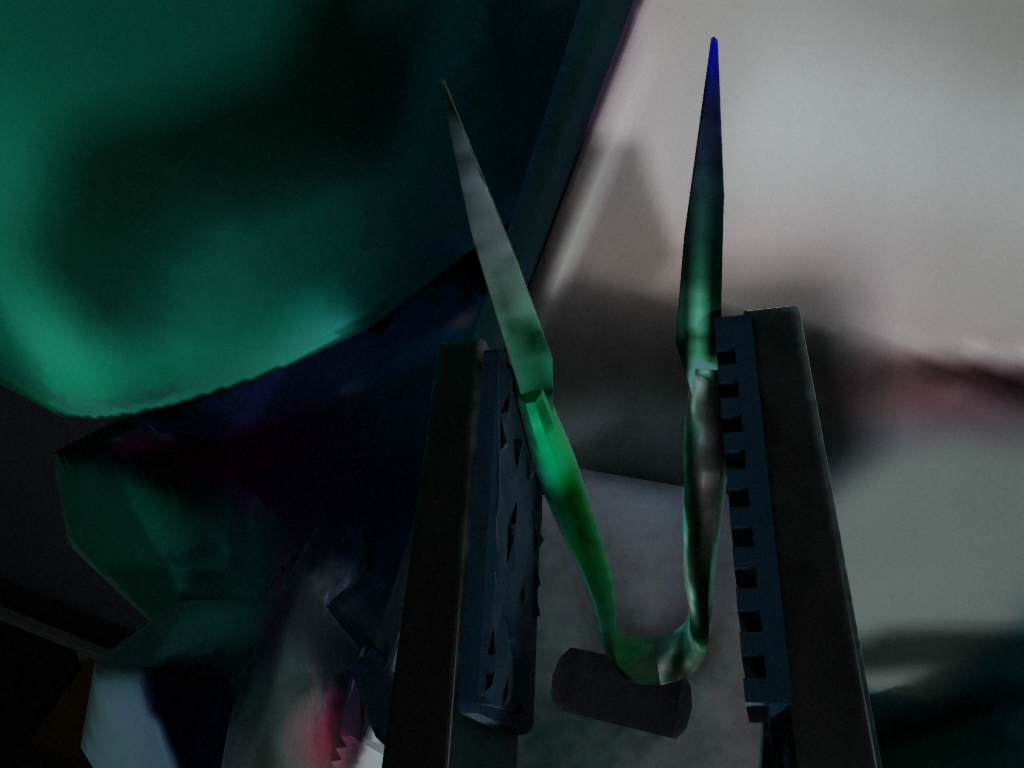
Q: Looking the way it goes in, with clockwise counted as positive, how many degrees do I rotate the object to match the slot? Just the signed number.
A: +17
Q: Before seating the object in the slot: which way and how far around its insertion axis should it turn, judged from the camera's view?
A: clockwise 17°
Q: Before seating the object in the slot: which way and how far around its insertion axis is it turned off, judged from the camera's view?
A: counterclockwise 17°
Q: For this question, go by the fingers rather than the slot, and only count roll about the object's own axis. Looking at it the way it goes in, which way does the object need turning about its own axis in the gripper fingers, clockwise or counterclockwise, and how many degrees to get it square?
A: 9° clockwise
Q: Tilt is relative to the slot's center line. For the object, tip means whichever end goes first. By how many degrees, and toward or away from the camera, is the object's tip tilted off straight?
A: 2 degrees, away from the camera.
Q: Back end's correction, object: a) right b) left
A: a
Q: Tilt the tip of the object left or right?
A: Left
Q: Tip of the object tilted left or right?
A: Right
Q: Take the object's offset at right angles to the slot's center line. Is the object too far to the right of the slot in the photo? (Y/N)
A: Y
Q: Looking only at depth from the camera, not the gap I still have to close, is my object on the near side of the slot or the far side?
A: It's on the far side.
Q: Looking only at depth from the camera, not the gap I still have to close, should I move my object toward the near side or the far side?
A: Toward the near side.
